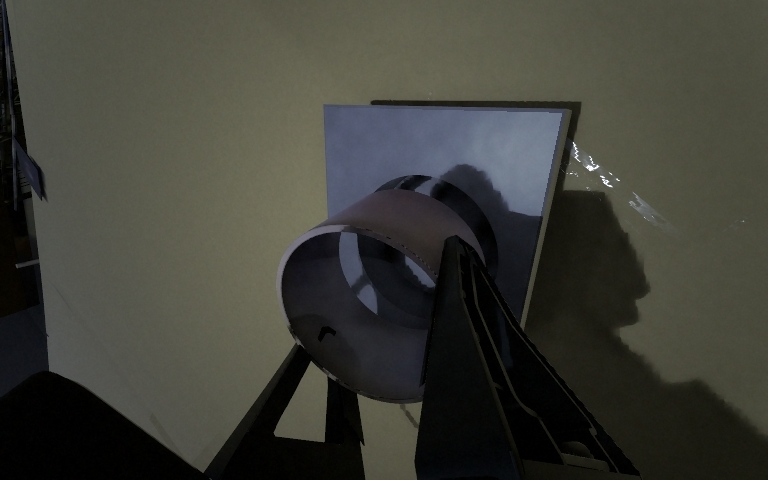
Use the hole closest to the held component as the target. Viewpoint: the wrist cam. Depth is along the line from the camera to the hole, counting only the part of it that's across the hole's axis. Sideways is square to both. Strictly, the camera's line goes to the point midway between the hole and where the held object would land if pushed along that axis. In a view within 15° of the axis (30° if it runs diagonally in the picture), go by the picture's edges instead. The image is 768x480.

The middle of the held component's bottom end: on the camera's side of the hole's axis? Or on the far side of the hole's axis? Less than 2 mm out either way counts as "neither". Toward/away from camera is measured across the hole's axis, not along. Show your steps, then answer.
Leading end at (403, 267), hole at (419, 251)
Gap along the axis ≈ 14.4 mm
Pushed straight in, it lands at (415, 257)
Its miss has a component of 6.3 px away from the camera
Scale that way ≈ 1.54 px/mm
Offset = 6.3 / 1.54 = 4.1 mm
=> Far side
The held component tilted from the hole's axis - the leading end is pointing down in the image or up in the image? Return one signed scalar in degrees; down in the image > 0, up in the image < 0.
-7
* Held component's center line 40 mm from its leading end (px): (368, 311)
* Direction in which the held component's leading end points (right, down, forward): [0.41, -0.39, 0.83]
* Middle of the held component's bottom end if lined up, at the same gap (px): (407, 261)
